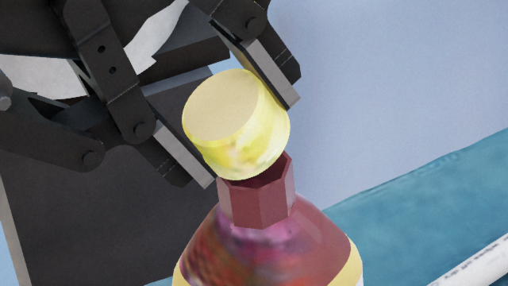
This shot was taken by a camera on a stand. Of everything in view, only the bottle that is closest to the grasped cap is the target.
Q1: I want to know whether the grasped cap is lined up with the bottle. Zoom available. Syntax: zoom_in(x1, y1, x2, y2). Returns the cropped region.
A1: zoom_in(150, 40, 320, 210)
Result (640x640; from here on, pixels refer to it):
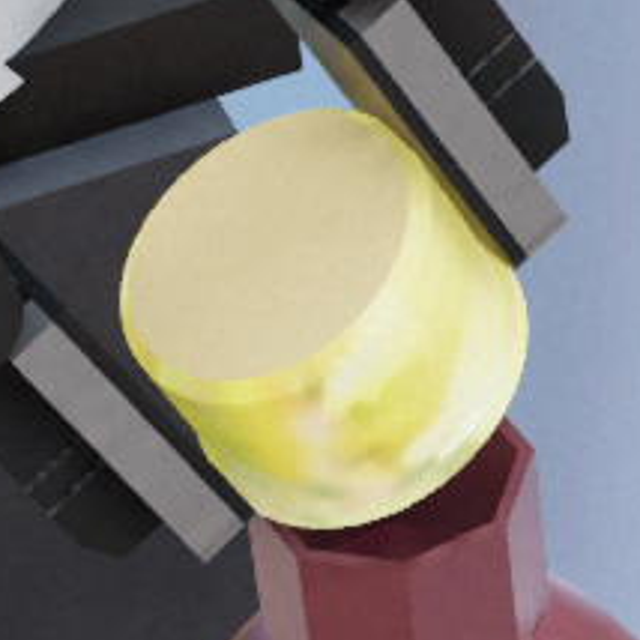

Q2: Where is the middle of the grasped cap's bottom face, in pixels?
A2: [367, 374]

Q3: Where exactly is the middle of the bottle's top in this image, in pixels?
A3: [387, 469]

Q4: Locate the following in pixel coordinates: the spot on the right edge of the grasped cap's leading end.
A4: [530, 318]

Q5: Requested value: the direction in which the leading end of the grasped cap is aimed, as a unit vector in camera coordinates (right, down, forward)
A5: [0.41, 0.50, 0.77]

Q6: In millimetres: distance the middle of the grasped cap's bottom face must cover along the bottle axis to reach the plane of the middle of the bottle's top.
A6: 13 mm

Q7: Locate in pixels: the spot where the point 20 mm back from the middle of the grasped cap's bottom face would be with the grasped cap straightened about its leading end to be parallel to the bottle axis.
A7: [348, 213]

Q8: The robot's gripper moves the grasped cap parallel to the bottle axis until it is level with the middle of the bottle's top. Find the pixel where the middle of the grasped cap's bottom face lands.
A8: [378, 471]

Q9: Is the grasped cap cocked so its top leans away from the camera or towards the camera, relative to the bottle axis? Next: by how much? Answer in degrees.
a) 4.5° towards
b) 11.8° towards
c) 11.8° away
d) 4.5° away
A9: b

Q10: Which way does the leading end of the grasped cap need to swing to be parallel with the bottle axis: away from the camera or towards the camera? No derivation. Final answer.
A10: Towards

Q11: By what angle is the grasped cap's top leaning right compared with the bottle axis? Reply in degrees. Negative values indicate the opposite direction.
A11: -20.5

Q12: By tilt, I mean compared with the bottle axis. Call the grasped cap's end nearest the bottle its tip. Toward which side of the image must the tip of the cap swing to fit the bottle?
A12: Left

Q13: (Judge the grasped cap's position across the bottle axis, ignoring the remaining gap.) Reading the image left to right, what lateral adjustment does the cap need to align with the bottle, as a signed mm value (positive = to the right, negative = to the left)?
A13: +1 mm

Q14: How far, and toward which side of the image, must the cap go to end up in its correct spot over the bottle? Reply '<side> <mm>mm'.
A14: right 1mm
